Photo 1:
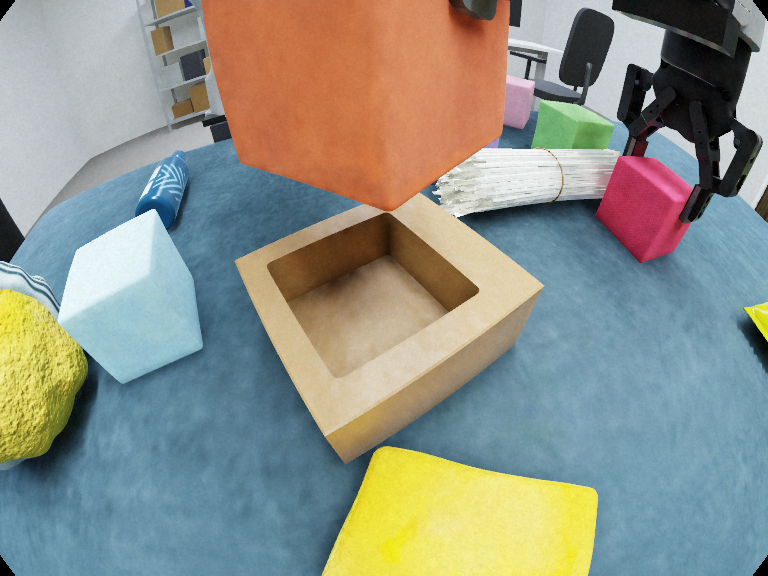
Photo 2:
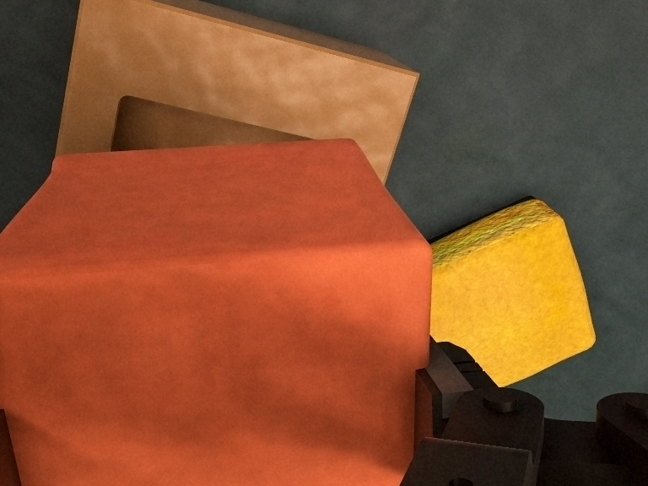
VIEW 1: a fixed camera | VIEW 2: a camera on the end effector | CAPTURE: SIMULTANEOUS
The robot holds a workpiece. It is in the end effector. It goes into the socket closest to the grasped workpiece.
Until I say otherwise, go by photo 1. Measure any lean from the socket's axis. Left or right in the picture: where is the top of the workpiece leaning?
Left

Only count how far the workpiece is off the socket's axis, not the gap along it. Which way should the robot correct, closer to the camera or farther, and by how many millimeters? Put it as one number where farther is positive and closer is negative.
-7.4 mm

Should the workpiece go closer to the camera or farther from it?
Closer

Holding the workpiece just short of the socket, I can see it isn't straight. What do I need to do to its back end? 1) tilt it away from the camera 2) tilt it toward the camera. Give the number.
2

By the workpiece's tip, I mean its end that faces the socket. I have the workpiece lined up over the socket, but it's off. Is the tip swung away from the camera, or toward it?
Toward the camera.

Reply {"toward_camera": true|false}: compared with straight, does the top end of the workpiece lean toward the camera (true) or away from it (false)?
{"toward_camera": false}

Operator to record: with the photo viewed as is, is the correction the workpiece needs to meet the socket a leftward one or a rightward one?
Leftward

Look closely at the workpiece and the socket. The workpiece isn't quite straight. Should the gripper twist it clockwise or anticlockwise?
clockwise

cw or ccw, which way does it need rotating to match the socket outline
cw
